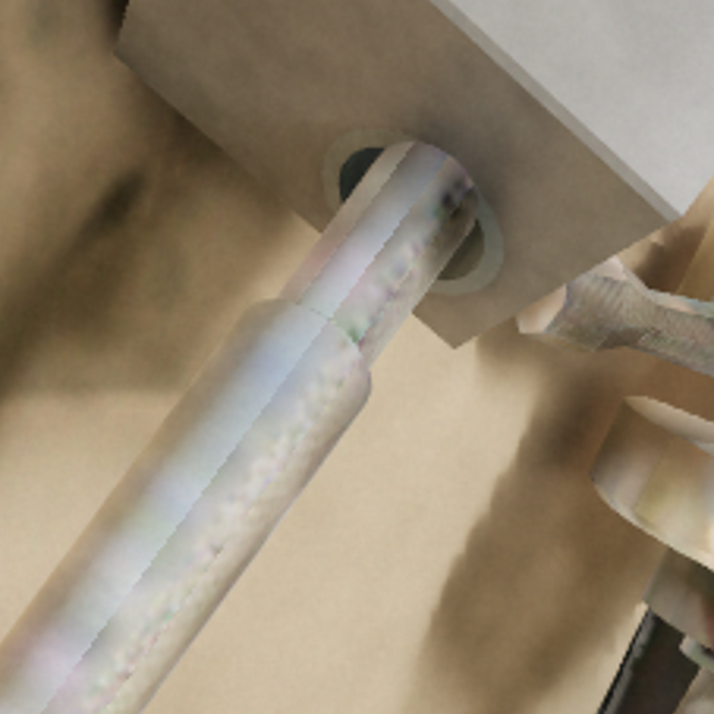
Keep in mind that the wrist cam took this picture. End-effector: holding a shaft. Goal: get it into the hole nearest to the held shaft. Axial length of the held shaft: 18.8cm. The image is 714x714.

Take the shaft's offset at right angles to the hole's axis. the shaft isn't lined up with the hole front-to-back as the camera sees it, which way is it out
forward, toward the camera

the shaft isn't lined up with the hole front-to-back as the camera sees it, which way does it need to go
back, away from the camera

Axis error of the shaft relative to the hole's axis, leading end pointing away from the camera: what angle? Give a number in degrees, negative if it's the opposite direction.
1

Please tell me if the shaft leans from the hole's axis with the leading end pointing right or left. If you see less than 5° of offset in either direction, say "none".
none

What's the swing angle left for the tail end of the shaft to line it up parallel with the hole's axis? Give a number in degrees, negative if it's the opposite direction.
1
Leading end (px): (426, 190)
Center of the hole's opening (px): (409, 217)
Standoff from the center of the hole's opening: 0.8 mm
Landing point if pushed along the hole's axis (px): (432, 183)
